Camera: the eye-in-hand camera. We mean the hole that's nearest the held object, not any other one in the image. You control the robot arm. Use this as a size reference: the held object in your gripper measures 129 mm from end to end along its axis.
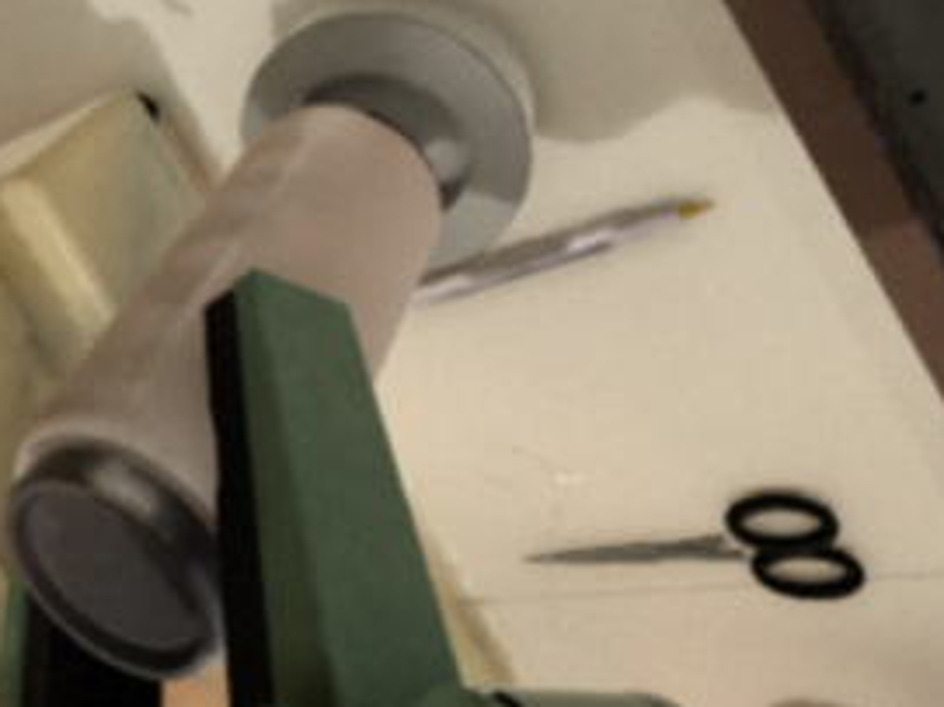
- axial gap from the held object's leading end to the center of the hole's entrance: 0.024 m
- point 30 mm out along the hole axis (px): [353, 198]
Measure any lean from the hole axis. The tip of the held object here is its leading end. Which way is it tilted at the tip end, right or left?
right
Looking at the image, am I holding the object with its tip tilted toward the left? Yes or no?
No
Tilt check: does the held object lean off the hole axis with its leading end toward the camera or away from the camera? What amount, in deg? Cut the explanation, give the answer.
away, 2.1°
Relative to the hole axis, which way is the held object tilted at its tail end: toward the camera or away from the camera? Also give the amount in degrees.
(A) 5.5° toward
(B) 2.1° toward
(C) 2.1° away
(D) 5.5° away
B
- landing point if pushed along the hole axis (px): [361, 146]
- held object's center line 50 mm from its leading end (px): [287, 275]
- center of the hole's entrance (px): [374, 151]
